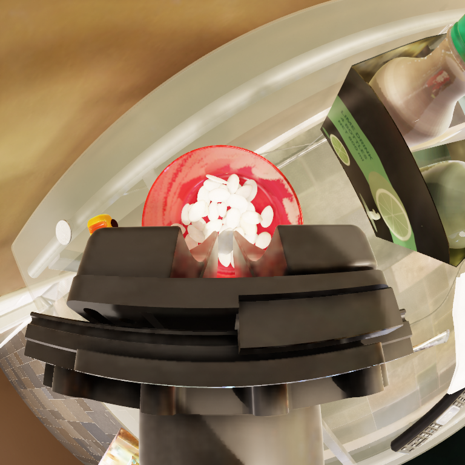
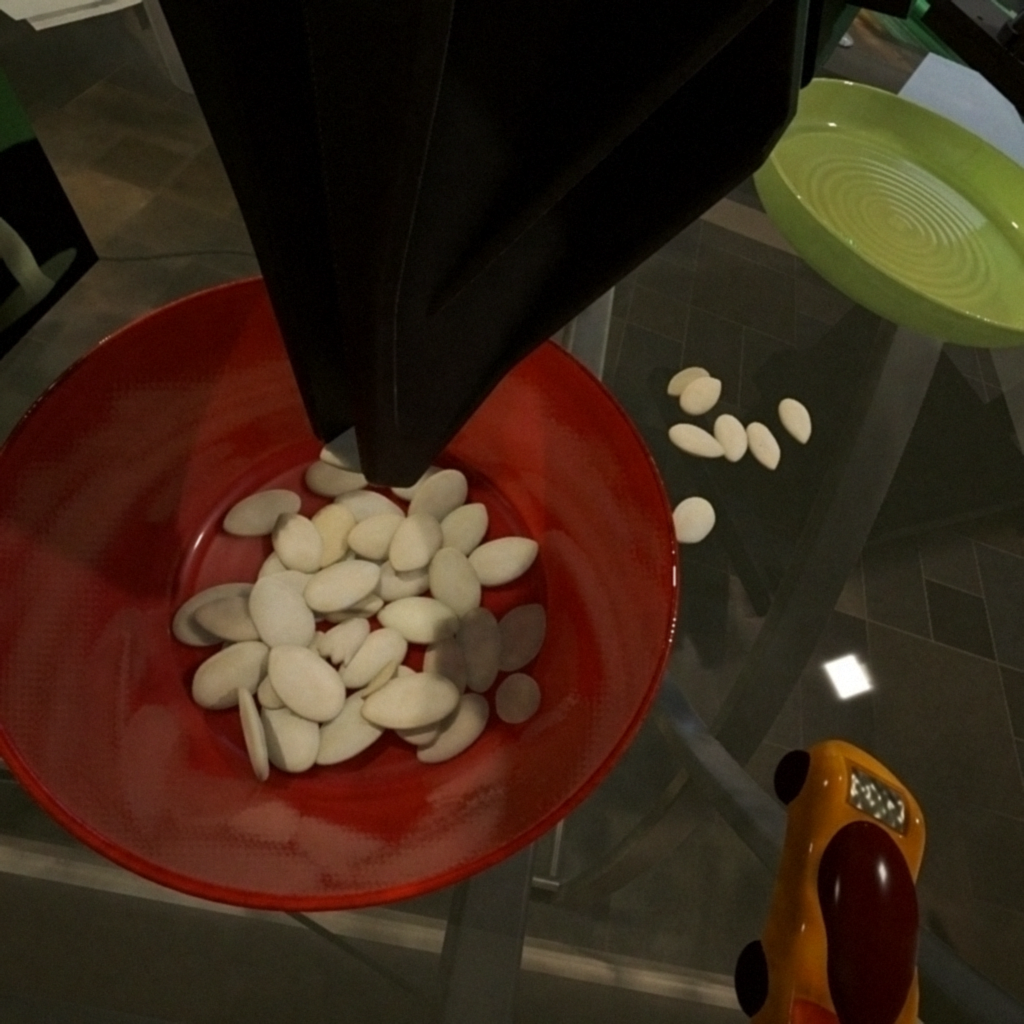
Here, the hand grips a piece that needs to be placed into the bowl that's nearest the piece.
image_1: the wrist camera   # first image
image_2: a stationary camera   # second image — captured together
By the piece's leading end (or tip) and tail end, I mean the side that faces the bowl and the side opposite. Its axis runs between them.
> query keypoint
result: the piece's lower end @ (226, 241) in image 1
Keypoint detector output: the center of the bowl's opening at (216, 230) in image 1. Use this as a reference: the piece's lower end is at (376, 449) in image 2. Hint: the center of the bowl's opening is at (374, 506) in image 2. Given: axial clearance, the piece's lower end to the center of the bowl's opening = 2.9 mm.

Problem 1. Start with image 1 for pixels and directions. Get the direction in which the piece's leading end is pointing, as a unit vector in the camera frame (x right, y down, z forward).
[0.10, -0.16, 0.98]
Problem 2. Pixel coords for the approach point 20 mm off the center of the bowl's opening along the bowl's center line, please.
(208, 233)
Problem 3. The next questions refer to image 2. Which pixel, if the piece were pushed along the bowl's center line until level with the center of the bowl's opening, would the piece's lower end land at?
(376, 457)
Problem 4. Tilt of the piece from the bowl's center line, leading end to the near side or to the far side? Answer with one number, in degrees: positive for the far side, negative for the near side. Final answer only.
-5
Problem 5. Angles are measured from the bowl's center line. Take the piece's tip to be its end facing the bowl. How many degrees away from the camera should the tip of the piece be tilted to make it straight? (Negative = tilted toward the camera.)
5°
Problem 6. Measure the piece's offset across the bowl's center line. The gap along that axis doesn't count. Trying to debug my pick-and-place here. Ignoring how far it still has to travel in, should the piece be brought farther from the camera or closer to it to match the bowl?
Closer
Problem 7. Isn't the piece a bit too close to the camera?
No
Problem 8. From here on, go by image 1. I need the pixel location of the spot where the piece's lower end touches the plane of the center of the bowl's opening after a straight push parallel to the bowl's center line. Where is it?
(227, 240)
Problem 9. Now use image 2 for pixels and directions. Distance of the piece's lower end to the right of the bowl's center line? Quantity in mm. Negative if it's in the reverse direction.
0
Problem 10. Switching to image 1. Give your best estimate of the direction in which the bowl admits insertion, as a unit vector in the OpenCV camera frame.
[0.16, -0.12, 0.98]
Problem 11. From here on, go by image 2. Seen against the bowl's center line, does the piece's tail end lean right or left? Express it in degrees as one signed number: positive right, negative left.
-1
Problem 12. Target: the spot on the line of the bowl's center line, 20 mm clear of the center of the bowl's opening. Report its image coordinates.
(374, 444)
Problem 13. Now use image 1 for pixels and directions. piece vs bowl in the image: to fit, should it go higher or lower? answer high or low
high
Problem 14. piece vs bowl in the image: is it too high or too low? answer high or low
low
